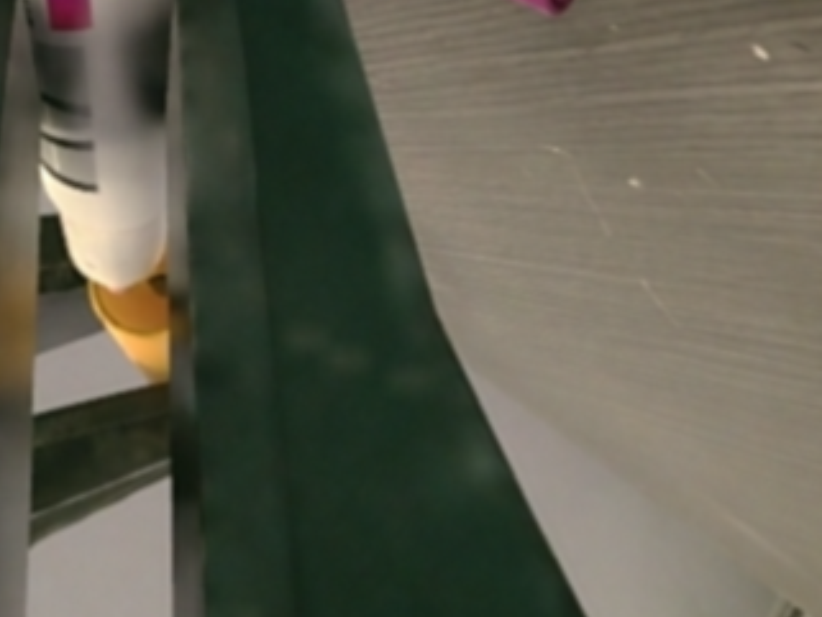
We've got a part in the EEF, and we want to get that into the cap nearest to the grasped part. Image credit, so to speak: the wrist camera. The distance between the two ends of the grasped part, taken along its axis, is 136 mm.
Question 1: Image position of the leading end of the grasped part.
(119, 283)
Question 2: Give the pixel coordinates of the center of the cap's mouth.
(145, 281)
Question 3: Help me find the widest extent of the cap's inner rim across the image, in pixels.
98
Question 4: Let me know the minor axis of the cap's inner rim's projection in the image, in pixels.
96
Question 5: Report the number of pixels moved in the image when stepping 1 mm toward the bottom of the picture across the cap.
10.7
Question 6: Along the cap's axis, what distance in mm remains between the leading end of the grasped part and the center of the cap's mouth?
Unclear from nearly end-on: probably 0 to 10 mm. A side view would help.
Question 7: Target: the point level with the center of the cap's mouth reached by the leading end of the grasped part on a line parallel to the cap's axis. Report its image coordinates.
(120, 286)
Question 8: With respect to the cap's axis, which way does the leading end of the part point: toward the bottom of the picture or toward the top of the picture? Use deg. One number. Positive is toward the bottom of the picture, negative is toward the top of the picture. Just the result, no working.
1
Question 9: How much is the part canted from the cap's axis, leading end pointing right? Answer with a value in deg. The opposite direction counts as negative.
-8
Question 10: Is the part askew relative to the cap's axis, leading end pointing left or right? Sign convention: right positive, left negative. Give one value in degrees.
-8
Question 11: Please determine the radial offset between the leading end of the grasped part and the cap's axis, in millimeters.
2.4
